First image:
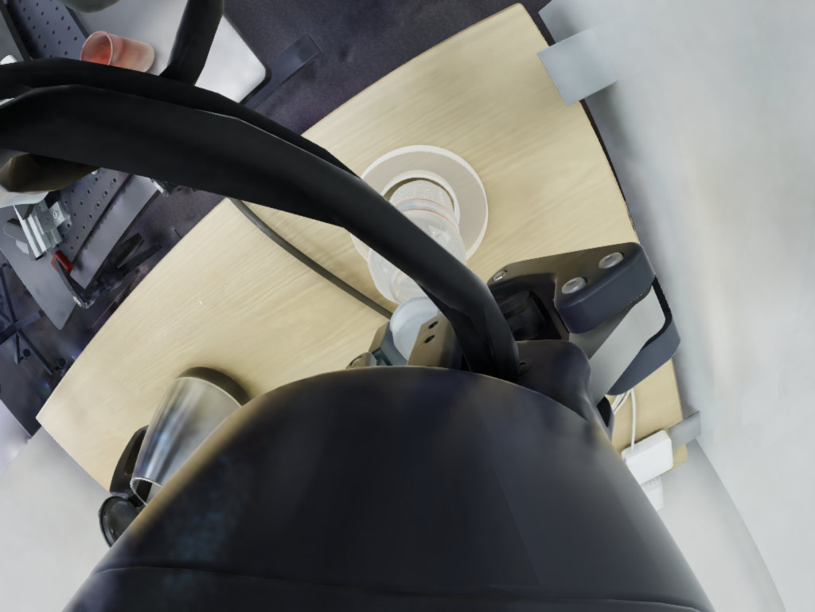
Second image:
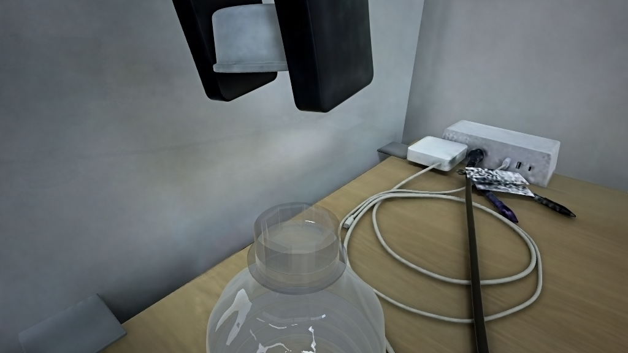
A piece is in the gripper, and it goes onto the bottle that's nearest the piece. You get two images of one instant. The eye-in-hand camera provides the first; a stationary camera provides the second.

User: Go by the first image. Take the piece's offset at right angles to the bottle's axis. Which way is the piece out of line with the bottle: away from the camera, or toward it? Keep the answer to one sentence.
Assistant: It is out of line toward the camera.
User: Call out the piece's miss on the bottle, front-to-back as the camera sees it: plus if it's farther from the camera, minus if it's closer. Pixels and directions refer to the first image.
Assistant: -3.9 mm
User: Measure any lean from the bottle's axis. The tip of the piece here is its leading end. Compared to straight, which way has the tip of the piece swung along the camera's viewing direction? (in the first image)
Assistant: Away from the camera
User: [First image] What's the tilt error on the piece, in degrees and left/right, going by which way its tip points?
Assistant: 6.9° left
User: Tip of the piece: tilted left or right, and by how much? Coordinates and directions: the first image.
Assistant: Left by 6.9°
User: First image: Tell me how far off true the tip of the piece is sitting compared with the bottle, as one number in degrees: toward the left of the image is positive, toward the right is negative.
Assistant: 6.9°
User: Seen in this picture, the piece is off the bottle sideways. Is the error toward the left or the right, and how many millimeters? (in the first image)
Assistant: Toward the right, 4.4 mm
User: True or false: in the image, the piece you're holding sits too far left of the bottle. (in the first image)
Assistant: False
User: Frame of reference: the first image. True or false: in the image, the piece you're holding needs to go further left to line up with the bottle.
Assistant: True
